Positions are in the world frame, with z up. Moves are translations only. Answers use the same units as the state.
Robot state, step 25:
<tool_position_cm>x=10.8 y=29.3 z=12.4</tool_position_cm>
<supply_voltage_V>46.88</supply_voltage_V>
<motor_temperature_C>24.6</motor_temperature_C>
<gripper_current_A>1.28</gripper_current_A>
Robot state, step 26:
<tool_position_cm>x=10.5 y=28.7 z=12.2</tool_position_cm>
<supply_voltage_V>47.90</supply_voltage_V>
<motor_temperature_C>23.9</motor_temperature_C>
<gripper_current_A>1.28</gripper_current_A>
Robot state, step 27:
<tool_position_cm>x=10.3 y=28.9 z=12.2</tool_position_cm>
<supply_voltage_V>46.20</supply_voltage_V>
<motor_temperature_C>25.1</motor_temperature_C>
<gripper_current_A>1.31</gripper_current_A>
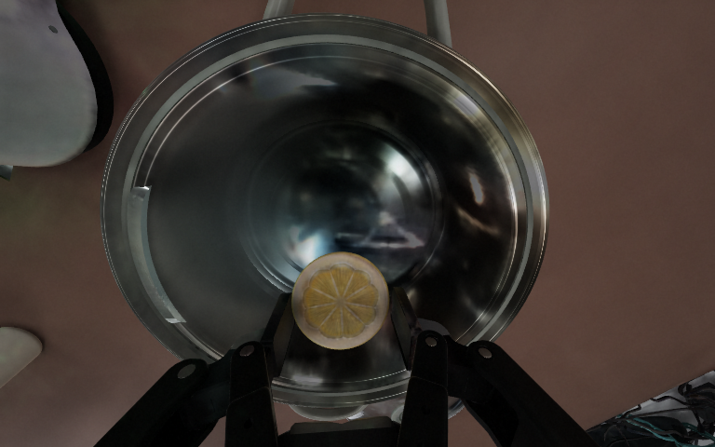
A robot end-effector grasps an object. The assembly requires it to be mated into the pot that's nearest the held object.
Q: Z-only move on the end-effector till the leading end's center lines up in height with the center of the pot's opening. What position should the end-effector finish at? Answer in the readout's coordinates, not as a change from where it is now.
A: x=10.3 y=28.9 z=11.1

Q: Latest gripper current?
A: 1.31 A

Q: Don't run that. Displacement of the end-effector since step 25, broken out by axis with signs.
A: x=-0.5 y=-0.4 z=-0.2
